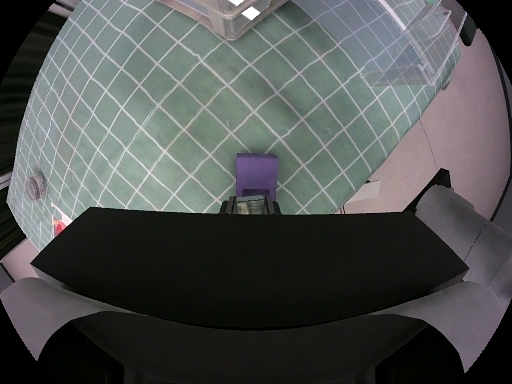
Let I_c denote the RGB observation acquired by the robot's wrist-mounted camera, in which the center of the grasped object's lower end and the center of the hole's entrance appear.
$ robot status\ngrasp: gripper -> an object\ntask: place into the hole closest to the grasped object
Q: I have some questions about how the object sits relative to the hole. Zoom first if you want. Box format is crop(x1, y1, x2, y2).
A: crop(190, 140, 290, 240)
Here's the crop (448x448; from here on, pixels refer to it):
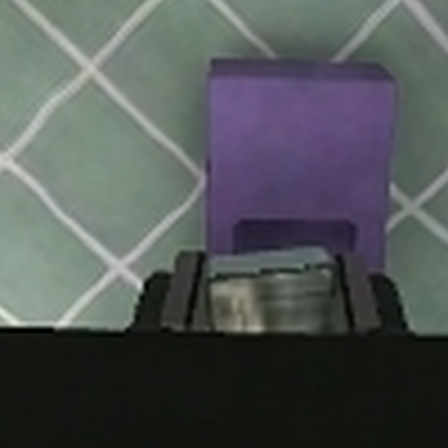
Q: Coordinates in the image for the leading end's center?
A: (270, 291)
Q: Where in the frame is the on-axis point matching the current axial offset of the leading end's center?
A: (296, 279)
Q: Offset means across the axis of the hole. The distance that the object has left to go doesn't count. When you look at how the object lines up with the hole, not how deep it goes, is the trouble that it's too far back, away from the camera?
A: Yes
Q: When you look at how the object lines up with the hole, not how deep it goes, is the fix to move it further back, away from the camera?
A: No
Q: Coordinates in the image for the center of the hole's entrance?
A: (293, 262)
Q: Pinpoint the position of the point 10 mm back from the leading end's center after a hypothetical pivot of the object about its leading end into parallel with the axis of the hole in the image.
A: (272, 308)
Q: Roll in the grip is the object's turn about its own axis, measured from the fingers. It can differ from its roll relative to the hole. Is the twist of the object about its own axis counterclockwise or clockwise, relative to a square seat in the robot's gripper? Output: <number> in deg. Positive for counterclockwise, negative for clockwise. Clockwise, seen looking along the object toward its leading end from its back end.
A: 6
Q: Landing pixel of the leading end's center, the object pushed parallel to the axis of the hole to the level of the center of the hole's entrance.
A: (269, 274)
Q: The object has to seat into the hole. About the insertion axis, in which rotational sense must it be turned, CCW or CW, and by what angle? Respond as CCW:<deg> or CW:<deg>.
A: CW:7
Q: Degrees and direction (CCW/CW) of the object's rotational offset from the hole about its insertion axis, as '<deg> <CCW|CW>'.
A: 7 CCW
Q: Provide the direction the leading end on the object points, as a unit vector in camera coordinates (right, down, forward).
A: [-0.07, -0.24, 0.97]
